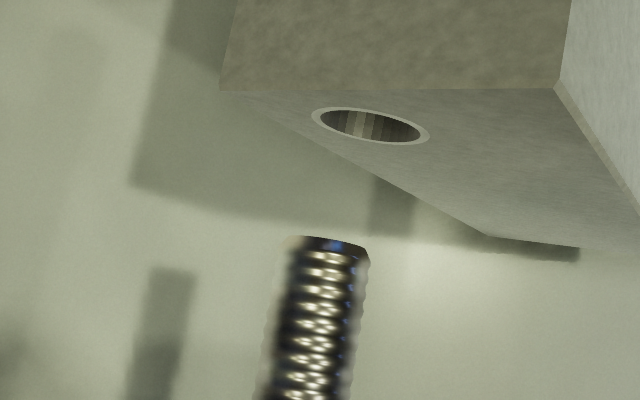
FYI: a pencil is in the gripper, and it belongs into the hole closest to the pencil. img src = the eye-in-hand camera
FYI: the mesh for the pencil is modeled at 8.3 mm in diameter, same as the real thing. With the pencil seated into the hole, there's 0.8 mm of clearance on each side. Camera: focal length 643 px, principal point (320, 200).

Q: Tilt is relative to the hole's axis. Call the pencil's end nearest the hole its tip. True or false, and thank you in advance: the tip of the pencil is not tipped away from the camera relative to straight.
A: False

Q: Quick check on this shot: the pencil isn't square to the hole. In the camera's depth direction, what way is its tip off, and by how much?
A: Away from the camera, 3.4°

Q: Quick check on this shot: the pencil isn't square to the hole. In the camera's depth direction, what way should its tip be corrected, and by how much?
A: Toward the camera, 3.4°

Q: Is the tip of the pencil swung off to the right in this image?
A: No.

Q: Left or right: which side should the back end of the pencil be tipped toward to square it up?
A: Left

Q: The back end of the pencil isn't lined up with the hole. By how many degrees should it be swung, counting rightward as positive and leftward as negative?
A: -2.0°

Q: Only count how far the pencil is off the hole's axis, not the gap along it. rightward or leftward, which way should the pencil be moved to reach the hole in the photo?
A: rightward

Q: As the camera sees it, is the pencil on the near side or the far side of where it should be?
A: the near side

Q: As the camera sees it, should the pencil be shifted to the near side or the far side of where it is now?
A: the far side
